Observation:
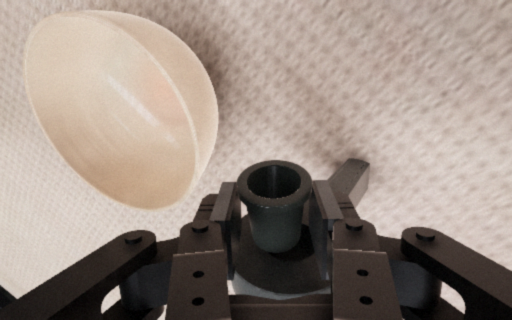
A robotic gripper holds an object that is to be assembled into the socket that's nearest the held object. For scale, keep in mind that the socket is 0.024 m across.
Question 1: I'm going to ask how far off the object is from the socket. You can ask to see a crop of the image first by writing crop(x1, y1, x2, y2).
crop(210, 160, 350, 300)
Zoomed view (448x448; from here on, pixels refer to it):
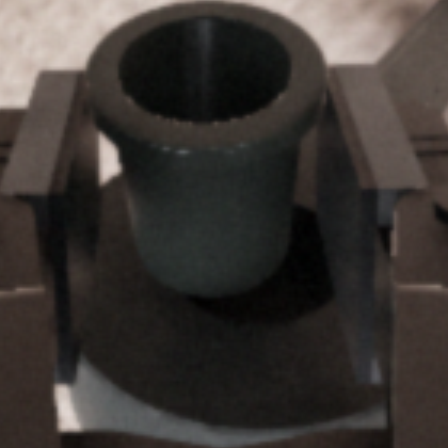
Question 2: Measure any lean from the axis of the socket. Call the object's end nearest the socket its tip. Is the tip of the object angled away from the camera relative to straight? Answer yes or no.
yes
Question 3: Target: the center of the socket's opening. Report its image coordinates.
[260, 257]
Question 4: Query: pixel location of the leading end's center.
[212, 244]
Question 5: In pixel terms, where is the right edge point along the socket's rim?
[349, 253]
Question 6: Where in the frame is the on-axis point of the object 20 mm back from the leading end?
[207, 131]
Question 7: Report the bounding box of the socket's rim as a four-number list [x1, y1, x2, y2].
[173, 198, 349, 324]
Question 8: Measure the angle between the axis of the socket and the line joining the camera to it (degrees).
45.9
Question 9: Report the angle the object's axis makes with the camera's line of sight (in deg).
44.2
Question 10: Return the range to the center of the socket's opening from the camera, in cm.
17.1 cm
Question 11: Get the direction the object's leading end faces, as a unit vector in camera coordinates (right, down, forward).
[0.06, 0.82, 0.56]
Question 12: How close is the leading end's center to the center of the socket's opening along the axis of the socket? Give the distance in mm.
3.0 mm
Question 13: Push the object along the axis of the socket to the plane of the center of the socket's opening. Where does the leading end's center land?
[213, 260]
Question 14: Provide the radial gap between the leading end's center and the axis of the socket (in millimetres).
6.4
